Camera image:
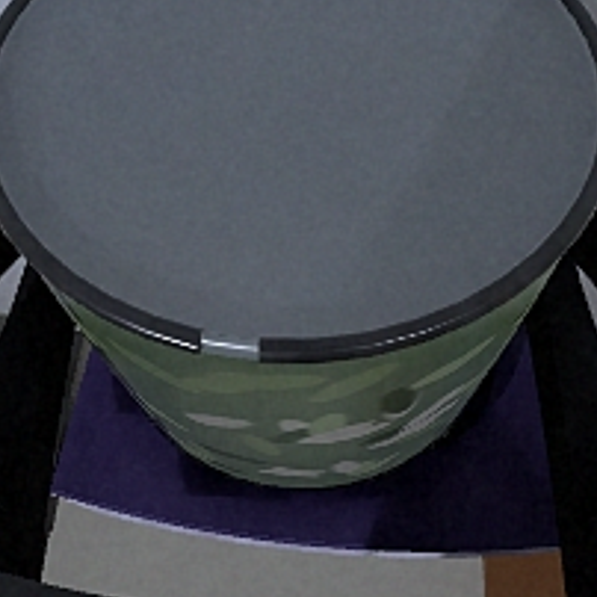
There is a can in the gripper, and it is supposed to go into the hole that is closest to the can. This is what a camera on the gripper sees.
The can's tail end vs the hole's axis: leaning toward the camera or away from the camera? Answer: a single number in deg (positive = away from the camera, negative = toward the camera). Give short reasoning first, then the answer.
If it were straight, the can would be seen about 22° from end-on
It's seen about 23° from end-on
Its tail end leans 23 - 22 = 1° away from the camera, so its leading end points toward the camera
Answer: 1

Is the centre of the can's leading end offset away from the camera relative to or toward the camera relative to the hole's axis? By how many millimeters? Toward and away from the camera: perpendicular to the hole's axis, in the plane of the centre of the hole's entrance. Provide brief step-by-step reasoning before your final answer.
Leading end at [302, 320], hole at [351, 302]
Gap along the axis ≈ 4.2 mm
Pushed straight in, it lands at [302, 327]
Its miss has a component of 26.5 px toward the camera
Scale that way ≈ 4.22 px/mm
Offset = 26.5 / 4.22 = 6.3 mm
Answer: toward, 6.3 mm
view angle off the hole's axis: 24°
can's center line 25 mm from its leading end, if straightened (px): [299, 266]
